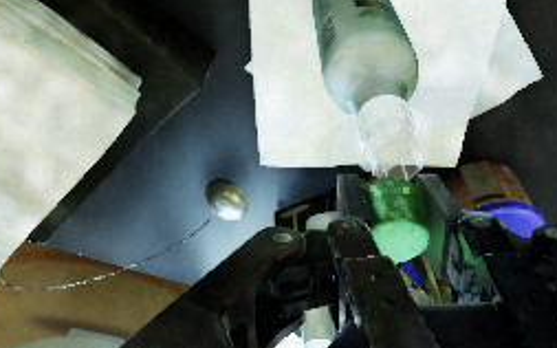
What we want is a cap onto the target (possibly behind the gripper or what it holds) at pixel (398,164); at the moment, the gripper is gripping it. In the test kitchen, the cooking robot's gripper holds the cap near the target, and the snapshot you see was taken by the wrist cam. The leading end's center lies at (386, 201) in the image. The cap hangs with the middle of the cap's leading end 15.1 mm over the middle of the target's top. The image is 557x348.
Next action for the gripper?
Shift the cap 0.82 cm to the right and 0.20 cm toward the viewer. Then guide it straight on.

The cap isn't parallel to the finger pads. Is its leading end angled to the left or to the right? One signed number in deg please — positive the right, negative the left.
-1

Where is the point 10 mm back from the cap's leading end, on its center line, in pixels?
(390, 221)

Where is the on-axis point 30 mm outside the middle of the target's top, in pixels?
(416, 222)

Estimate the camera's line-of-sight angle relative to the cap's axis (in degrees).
47

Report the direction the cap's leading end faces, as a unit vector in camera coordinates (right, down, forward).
[-0.06, -0.66, 0.75]

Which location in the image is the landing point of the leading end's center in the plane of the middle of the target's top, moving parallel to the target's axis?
(379, 173)
